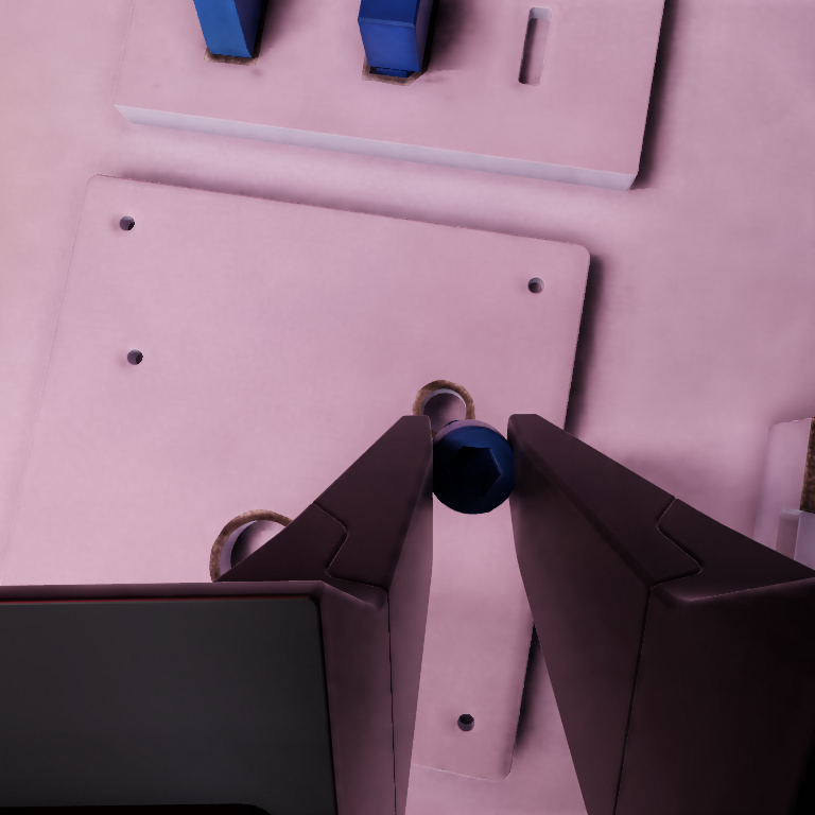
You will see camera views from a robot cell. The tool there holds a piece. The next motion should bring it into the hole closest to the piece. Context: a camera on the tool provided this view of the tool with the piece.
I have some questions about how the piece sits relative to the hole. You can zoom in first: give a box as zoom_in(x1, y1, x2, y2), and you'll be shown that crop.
zoom_in(350, 360, 570, 580)
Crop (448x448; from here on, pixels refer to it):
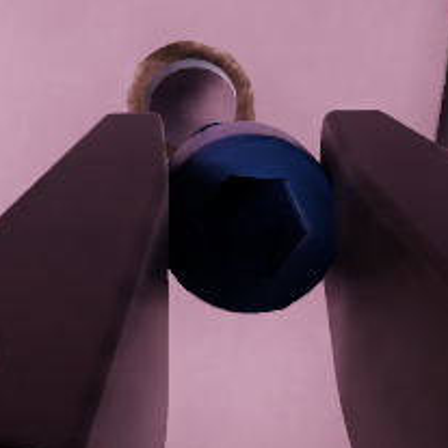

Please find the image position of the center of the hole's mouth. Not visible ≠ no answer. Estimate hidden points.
(190, 103)

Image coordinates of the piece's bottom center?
(223, 167)

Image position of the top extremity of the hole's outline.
(190, 57)

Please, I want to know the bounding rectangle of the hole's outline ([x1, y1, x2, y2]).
[144, 58, 236, 149]

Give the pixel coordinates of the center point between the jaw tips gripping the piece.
(226, 180)

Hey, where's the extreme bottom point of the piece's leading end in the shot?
(223, 214)

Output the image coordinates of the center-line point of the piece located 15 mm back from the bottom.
(236, 195)

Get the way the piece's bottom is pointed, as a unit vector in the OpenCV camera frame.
[0.01, -0.09, 1.00]

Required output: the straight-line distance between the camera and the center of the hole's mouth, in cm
15.6 cm

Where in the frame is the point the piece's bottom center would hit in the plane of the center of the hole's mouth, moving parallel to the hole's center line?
(227, 178)

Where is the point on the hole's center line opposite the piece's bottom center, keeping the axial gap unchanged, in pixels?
(180, 79)

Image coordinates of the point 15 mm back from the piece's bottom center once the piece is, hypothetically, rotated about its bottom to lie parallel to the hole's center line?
(220, 158)

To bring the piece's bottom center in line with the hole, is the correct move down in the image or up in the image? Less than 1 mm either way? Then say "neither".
Up

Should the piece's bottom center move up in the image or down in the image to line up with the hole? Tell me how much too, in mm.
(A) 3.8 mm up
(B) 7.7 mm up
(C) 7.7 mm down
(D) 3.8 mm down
B

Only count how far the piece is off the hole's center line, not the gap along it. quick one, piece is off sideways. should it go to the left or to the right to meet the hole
to the left

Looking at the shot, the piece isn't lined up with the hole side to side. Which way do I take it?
Left

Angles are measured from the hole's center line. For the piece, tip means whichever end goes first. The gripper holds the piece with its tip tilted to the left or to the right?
The tip is tilted to the left.

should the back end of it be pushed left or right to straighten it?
left

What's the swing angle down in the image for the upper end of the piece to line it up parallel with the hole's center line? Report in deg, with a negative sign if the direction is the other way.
-11

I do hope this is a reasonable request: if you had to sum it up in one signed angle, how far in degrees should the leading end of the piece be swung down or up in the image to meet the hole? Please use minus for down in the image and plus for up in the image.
-11°
